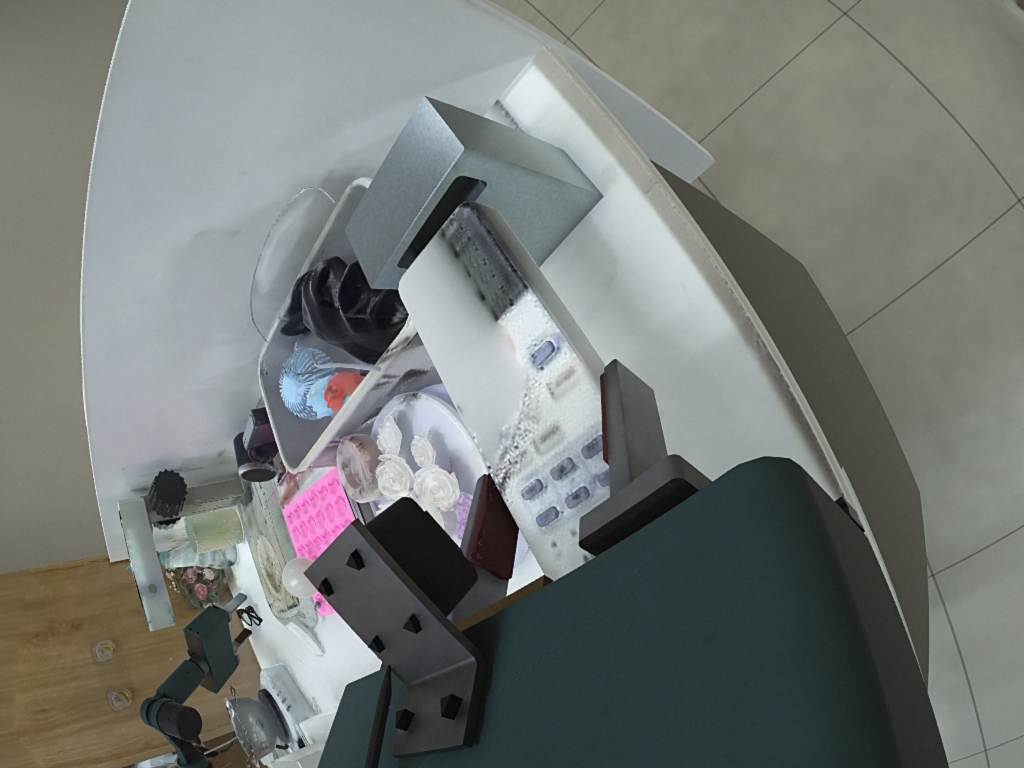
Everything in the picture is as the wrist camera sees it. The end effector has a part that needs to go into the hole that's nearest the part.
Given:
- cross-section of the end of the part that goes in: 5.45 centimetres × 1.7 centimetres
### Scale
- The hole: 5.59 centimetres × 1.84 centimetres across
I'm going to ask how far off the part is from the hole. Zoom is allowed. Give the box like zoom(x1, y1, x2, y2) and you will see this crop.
zoom(250, 20, 730, 500)
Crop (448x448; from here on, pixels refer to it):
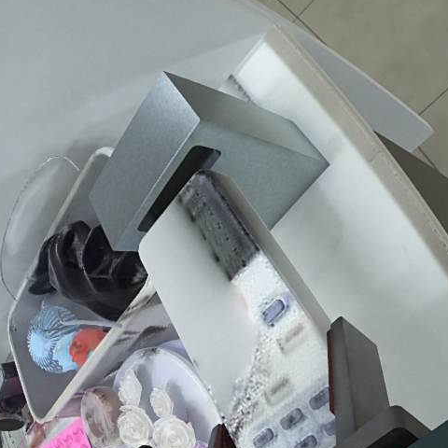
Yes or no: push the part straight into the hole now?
No. Twist the part 5° counterclockwise, as seen from its tail end. Shift the part 3.8 mm right and 8.9 mm farther from the camera. Then push it straight in.
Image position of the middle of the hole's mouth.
(177, 192)
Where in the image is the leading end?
(178, 209)
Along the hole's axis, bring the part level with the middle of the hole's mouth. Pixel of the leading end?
(164, 186)
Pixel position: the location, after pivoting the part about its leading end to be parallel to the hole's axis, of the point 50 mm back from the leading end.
(229, 296)
